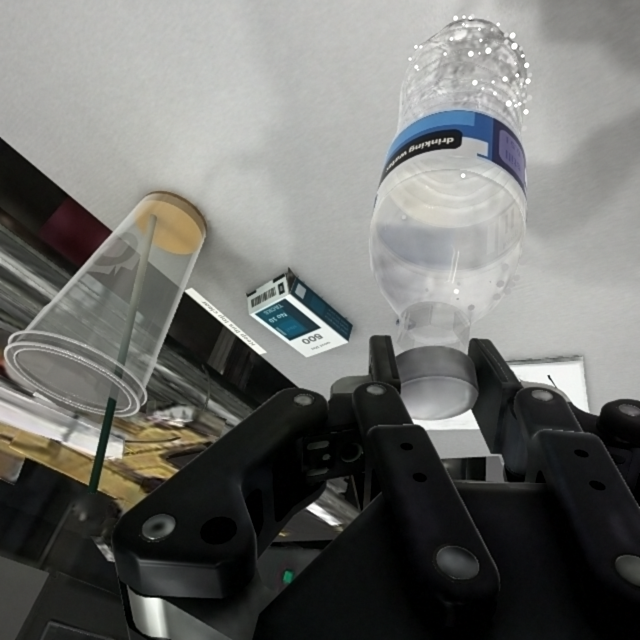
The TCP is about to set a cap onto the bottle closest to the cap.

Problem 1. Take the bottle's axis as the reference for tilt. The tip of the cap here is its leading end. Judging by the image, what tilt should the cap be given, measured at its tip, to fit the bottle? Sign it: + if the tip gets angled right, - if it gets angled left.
11°
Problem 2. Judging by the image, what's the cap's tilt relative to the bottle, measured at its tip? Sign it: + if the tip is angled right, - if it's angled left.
-11°
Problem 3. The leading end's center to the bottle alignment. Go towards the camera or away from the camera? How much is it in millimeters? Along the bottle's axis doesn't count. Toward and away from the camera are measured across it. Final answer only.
Towards, 3.2 mm
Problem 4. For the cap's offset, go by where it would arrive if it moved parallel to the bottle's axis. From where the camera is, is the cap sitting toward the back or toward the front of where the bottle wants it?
back
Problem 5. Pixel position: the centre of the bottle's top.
[431, 344]
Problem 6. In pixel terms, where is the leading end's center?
[429, 369]
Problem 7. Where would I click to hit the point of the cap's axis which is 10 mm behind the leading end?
[431, 395]
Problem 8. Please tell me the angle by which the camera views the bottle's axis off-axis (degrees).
54°
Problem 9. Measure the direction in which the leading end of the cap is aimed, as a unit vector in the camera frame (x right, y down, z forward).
[0.05, -0.78, 0.62]
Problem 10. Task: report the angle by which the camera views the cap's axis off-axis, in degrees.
57°
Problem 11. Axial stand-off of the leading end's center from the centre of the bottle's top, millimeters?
8.3 mm
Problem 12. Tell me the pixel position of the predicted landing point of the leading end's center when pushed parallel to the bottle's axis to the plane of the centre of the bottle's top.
[431, 349]
